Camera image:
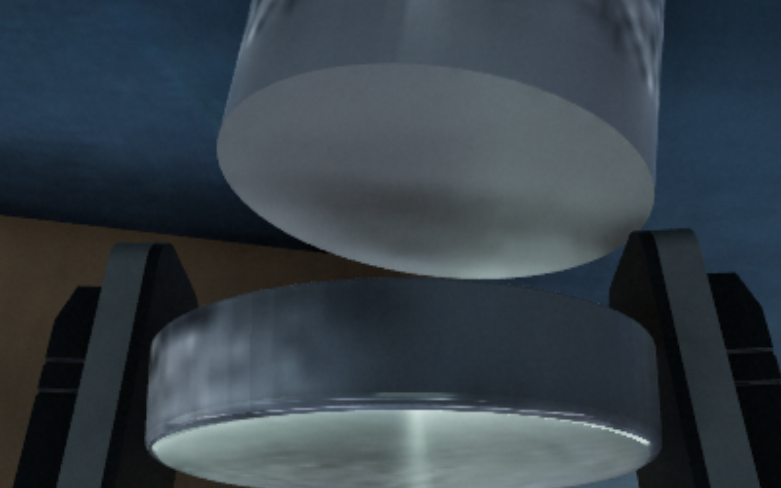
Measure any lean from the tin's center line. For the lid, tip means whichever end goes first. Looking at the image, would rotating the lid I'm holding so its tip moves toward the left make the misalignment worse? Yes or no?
Yes
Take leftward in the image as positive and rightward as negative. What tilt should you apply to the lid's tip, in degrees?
-9°
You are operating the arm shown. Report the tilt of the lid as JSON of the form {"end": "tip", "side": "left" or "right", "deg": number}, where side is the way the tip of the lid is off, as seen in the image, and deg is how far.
{"end": "tip", "side": "left", "deg": 9}
